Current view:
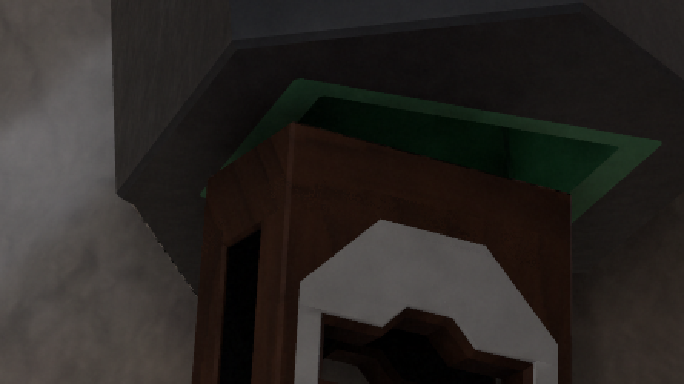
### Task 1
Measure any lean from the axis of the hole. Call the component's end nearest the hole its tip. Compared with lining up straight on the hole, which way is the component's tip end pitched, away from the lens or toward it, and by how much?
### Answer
Toward the lens, 7°
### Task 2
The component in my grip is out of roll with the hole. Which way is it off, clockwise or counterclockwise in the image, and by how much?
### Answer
Clockwise, by 4°.
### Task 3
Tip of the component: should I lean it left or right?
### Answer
Left.
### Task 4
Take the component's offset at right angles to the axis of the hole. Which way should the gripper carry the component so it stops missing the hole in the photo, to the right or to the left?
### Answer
It should carry it to the right.
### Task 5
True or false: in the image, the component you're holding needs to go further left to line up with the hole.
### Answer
False
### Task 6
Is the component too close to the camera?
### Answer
Yes.
